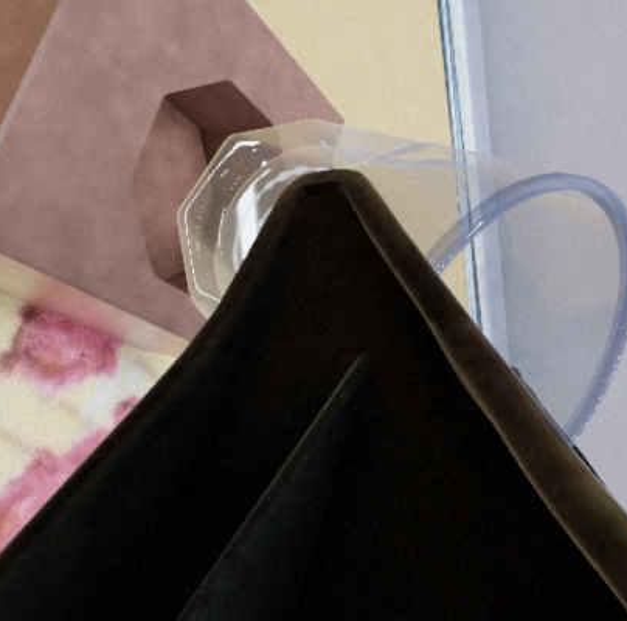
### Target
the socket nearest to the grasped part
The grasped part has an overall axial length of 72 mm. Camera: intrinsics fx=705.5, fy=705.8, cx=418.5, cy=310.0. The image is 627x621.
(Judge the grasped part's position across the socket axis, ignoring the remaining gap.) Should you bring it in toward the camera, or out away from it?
Out away from it

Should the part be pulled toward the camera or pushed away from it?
pushed

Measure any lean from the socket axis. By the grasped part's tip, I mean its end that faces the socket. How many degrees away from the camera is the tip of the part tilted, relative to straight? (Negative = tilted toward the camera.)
18°

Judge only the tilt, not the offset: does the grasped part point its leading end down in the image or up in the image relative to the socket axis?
up

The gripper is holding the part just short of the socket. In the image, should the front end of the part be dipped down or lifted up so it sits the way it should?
down
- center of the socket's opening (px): (221, 195)
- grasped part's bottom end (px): (276, 226)
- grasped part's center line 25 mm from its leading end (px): (343, 266)
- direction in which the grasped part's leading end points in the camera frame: [-0.66, -0.40, 0.64]
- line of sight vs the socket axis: 47°

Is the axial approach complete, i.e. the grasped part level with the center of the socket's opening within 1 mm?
no
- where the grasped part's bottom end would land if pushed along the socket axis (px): (193, 219)
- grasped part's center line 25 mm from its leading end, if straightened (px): (373, 234)
